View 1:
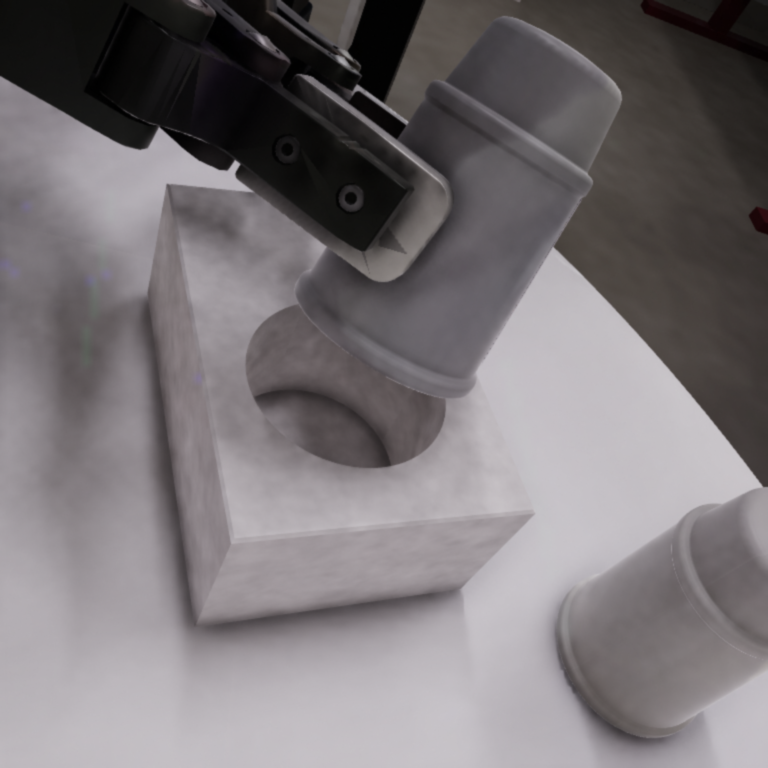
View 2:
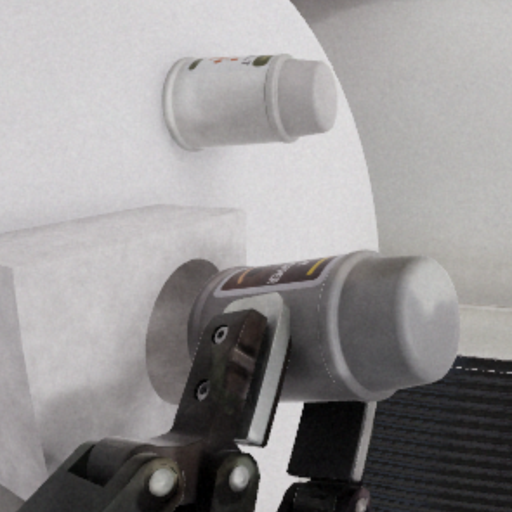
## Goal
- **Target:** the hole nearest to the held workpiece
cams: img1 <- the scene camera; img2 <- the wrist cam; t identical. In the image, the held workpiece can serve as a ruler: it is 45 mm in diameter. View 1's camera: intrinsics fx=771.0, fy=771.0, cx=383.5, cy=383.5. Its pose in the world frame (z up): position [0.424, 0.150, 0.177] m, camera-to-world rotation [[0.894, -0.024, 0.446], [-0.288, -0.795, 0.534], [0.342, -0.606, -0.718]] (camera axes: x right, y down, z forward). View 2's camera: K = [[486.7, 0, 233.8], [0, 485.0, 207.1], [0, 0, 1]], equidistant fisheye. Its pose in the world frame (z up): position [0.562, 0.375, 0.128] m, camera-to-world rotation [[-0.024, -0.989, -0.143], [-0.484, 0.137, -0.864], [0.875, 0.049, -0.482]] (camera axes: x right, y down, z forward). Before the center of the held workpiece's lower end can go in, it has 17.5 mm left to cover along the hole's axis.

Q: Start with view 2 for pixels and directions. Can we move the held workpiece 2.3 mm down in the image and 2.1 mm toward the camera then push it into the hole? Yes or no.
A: No. Tilt the held workpiece's back end 8° down in the image and 25° away from the camera, pivoting on its leading end. Then make that move, and slide it straight in.
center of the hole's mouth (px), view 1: (349, 378)
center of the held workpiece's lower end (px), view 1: (382, 340)
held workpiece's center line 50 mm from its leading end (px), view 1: (506, 134)
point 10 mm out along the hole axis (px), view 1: (362, 352)
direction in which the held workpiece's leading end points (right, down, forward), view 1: [-0.49, 0.80, 0.34]
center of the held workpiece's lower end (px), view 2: (243, 335)
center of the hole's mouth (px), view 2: (192, 332)
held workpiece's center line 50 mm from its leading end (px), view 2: (374, 329)
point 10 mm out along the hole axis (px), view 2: (218, 338)
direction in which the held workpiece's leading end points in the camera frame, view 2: [-0.63, 0.22, 0.74]
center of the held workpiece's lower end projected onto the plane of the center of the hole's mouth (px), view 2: (197, 326)
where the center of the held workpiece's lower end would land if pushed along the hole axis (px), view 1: (357, 388)
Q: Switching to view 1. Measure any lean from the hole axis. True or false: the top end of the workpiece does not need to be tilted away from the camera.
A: True
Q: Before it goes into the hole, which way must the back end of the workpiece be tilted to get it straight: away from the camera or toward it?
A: The back end must be tilted 26° toward the camera.
